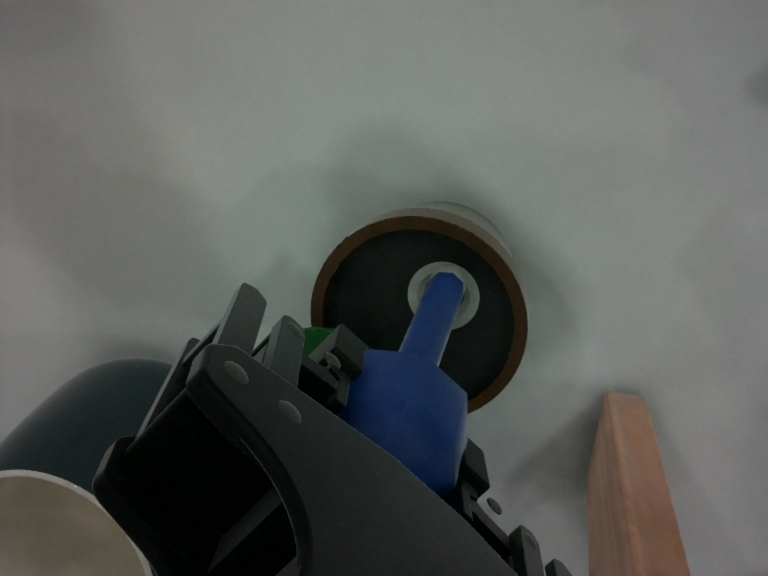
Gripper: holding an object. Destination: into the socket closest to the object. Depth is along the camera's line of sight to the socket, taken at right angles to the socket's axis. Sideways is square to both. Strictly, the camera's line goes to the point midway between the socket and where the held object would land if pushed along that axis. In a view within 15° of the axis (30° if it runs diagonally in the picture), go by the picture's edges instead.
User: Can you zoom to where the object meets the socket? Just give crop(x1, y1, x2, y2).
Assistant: crop(380, 190, 520, 330)
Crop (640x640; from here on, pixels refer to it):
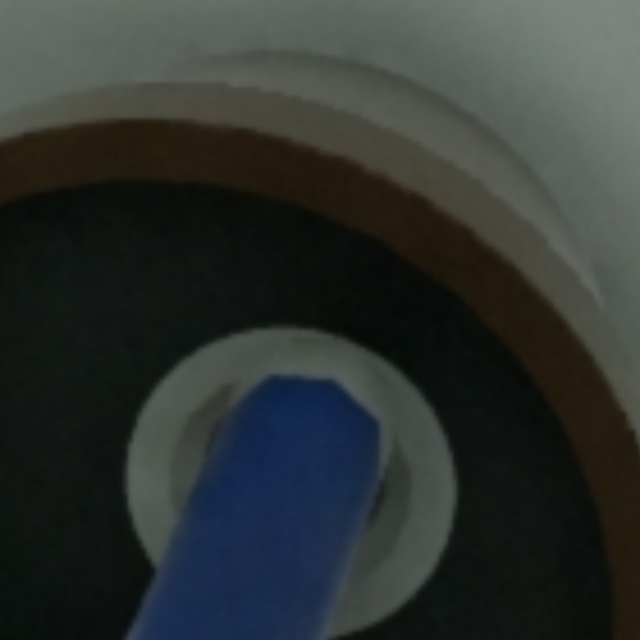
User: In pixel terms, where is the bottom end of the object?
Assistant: (323, 394)
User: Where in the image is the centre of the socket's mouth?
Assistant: (289, 486)
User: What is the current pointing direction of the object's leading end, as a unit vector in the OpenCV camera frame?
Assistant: [0.25, -0.48, 0.84]
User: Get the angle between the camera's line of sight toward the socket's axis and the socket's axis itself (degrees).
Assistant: 21°
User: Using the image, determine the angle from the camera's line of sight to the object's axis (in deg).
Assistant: 30°
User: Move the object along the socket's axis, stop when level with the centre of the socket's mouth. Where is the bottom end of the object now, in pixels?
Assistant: (325, 388)
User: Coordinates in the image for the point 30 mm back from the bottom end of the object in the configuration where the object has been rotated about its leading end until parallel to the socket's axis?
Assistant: (254, 552)
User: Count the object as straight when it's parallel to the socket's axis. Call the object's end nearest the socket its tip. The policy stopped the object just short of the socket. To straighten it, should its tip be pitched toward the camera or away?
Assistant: Its tip should be pitched away from the camera.
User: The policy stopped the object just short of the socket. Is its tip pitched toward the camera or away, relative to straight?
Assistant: Its tip is pitched toward the camera.
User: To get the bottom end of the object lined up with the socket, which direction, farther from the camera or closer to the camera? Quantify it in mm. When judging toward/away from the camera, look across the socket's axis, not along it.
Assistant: farther, 7 mm
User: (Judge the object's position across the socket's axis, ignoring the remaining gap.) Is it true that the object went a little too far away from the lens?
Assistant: No
